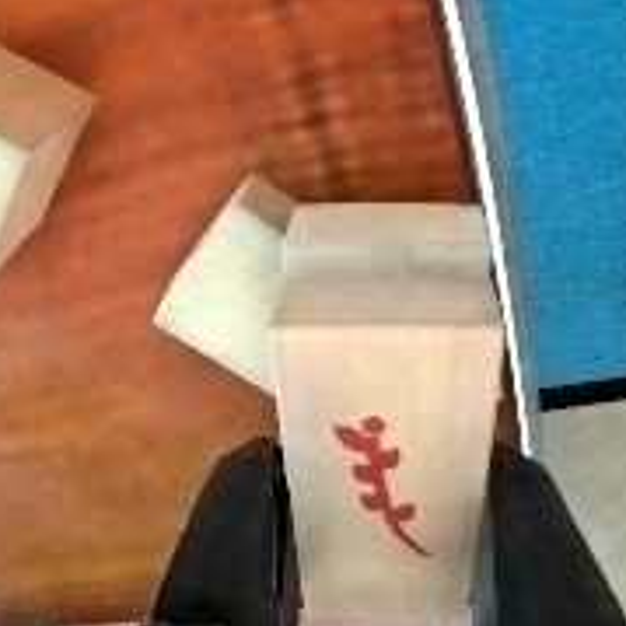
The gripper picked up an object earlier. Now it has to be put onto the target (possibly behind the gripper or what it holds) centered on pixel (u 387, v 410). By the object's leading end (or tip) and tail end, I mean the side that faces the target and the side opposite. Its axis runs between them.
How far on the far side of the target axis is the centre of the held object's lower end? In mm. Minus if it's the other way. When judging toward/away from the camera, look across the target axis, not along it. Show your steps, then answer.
Leading end at [386, 441], target at [387, 410]
Gap along the axis ≈ 3.2 mm
Pushed straight on, it lands at [387, 428]
Its miss has a component of 17.5 px farther from the camera
Scale that way ≈ 4.46 px/mm
Offset = 17.5 / 4.46 = 3.9 mm
Answer: 3.9
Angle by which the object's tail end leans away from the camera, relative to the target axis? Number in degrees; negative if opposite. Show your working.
If it were straight, the object would be seen about 44° from end-on
It's seen about 40° from end-on
Its tail end leans 44 - 40 = 4° closer to the camera, so its leading end points farther from the camera
Answer: -4
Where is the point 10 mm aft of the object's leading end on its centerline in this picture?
[386, 483]
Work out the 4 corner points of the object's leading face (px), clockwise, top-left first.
[282, 276], [492, 276], [461, 560], [311, 559]
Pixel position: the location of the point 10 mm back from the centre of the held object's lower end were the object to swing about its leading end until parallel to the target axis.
[385, 486]
